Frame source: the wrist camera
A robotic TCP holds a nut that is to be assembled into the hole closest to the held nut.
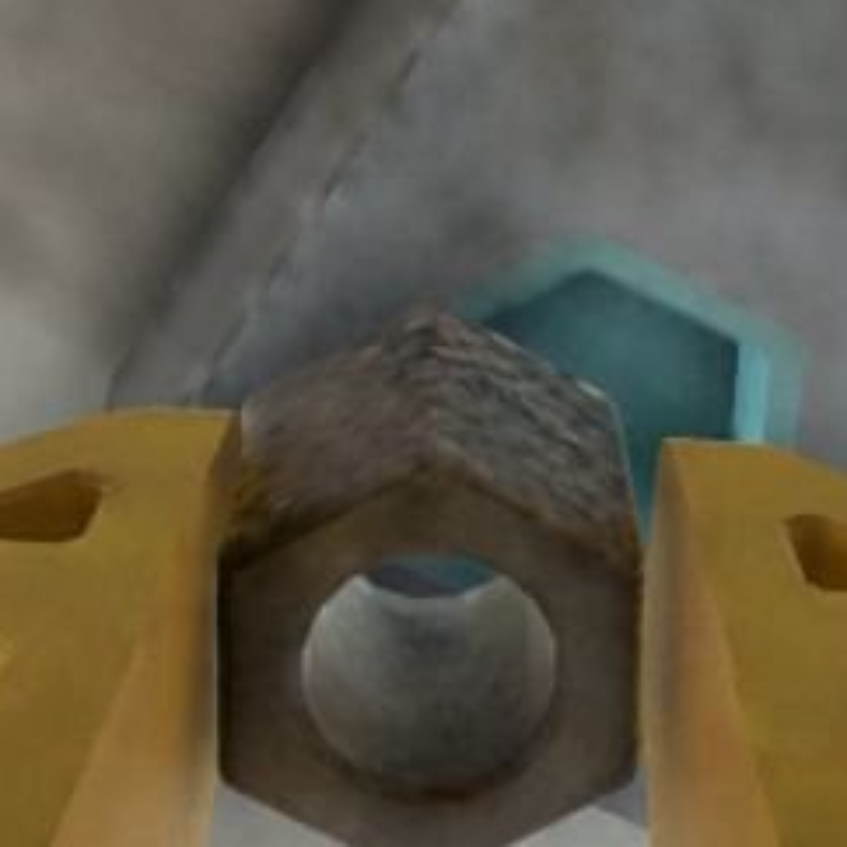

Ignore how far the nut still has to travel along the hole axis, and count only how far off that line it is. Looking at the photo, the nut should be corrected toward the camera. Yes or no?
No

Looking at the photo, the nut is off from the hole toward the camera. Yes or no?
Yes

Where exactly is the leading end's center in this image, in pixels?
[429, 501]

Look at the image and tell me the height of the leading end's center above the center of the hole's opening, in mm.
7.0 mm

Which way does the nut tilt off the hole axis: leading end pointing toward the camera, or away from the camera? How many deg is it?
Away, 10°

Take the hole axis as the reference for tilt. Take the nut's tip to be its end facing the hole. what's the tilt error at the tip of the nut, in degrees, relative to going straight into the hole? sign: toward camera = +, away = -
-10°

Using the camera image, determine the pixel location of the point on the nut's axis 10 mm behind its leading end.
[430, 621]

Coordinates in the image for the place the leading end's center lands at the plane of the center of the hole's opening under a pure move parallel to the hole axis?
[428, 408]

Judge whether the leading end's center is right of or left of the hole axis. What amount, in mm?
Left, 7.3 mm

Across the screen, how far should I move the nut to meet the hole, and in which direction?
7.3 mm to the right
